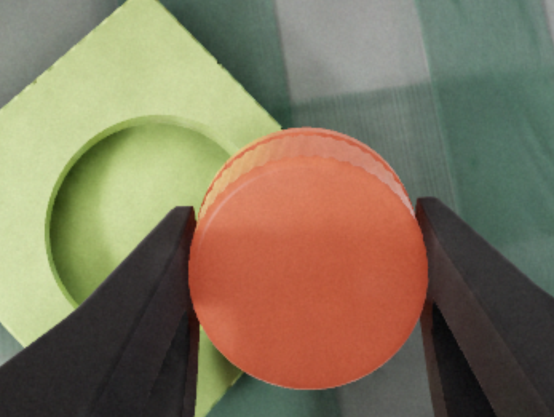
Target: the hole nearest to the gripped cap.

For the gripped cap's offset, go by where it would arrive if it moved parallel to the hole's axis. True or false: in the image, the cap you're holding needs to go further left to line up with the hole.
True
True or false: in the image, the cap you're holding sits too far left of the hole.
False
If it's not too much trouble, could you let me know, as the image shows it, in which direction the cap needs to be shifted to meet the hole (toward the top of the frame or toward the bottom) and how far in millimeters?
Toward the top of the frame, 1.7 mm
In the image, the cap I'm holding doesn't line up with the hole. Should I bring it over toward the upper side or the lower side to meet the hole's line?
upper
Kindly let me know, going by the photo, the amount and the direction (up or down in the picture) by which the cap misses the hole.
Down, 1.7 mm
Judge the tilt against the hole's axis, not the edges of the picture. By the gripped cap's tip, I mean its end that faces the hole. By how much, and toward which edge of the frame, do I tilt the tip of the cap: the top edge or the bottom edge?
19° toward the bottom edge
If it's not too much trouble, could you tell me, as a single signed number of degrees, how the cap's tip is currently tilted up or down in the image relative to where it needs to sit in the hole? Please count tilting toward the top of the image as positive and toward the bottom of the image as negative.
+19°
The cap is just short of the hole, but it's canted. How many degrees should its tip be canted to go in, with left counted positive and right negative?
+12°
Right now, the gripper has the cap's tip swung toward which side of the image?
Right
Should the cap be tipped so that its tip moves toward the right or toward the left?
Its tip should move toward the left.
